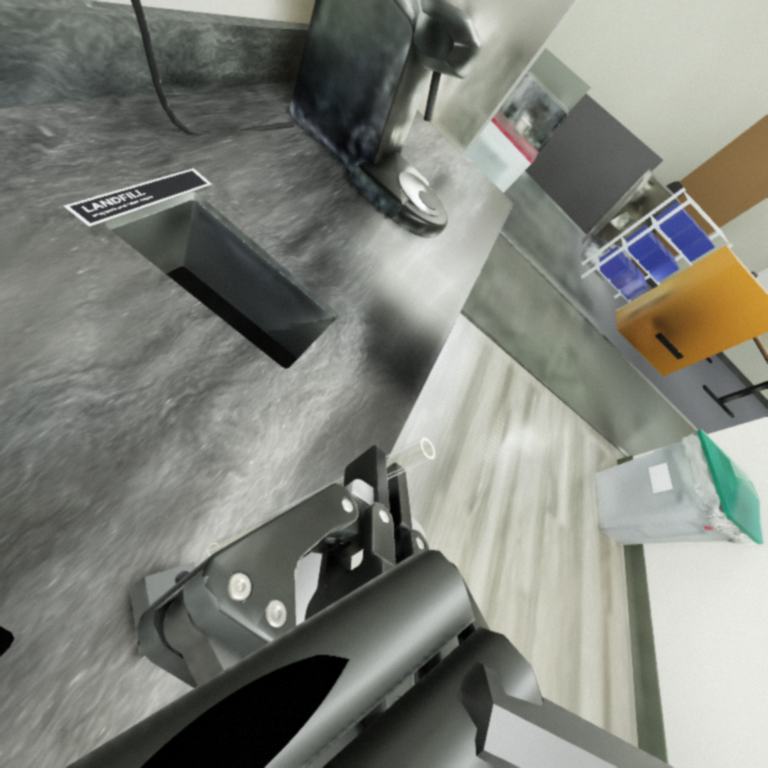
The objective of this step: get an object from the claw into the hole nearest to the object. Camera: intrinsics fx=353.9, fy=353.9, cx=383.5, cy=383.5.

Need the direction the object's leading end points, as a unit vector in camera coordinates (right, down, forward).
[-0.71, 0.46, 0.53]
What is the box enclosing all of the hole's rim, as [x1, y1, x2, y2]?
[175, 570, 192, 587]
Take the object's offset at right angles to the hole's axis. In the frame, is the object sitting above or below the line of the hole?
Above
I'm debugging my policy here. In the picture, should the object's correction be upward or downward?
Downward
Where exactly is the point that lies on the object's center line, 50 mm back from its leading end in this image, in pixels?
(247, 533)
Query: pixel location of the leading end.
(213, 549)
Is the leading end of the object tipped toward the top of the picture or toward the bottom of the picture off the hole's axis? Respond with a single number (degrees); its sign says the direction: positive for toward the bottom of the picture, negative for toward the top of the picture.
-9
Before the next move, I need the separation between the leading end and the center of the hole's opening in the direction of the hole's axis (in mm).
35 mm
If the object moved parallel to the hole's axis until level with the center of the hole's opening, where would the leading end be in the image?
(192, 567)
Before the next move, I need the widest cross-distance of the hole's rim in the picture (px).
18 px
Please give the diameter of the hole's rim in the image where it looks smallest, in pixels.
16 px
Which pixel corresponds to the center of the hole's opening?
(183, 579)
